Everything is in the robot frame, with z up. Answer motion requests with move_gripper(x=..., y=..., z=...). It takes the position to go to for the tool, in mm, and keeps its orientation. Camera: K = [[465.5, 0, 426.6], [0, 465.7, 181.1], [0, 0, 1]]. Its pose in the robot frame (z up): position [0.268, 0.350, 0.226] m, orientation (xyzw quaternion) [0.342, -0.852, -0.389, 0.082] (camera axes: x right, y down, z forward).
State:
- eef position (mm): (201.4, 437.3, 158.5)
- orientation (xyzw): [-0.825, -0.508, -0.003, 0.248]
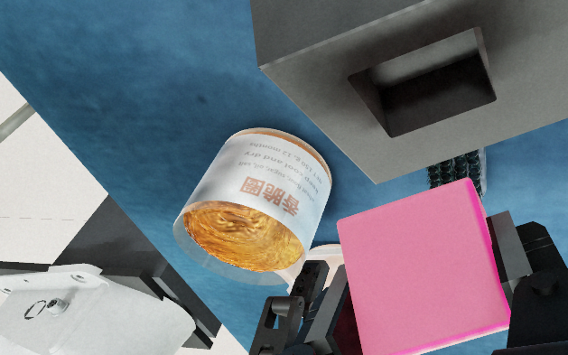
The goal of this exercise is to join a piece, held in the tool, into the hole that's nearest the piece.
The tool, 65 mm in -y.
move_gripper(x=201.4, y=372.3, z=158.5)
